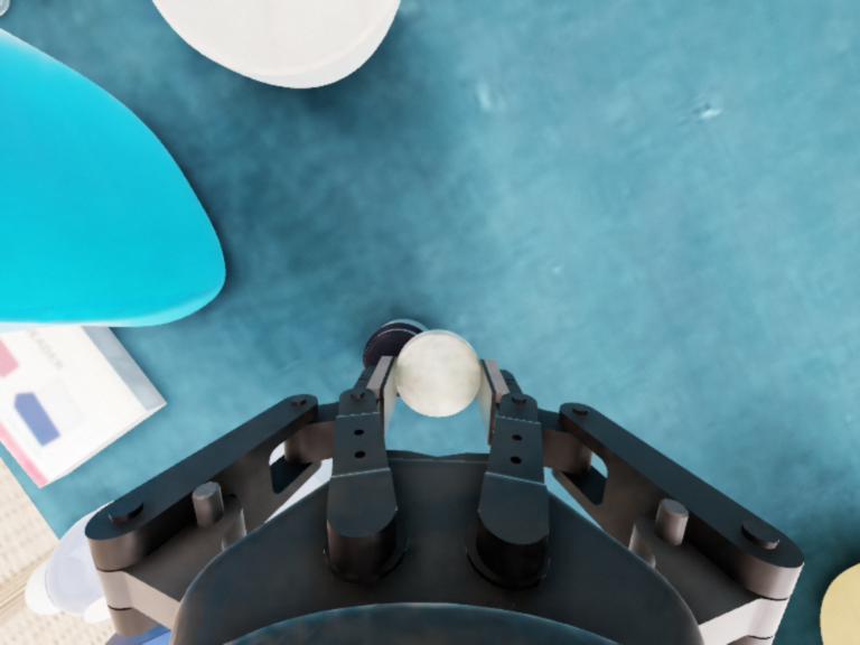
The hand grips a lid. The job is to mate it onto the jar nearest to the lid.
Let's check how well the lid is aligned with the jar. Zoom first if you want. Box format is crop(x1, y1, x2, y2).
crop(300, 280, 550, 530)
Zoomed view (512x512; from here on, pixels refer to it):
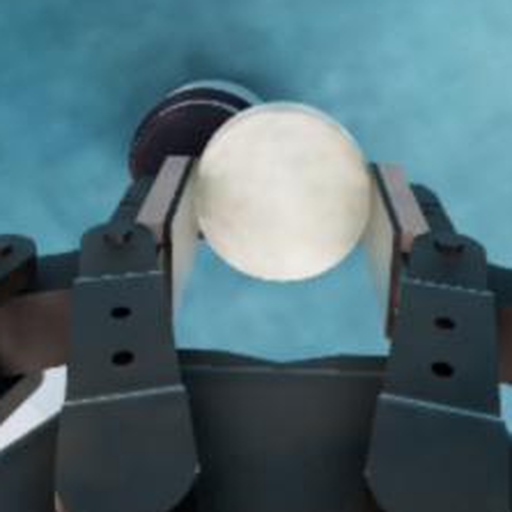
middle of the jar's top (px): [199, 173]
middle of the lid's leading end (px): [282, 183]
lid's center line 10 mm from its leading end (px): [281, 198]
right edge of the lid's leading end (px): [366, 184]
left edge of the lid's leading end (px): [198, 182]
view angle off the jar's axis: 15.5°
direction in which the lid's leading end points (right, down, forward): [0.03, -0.19, 0.98]
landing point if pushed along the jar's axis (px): [282, 178]
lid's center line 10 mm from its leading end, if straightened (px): [281, 194]
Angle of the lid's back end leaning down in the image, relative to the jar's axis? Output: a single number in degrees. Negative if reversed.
4.5
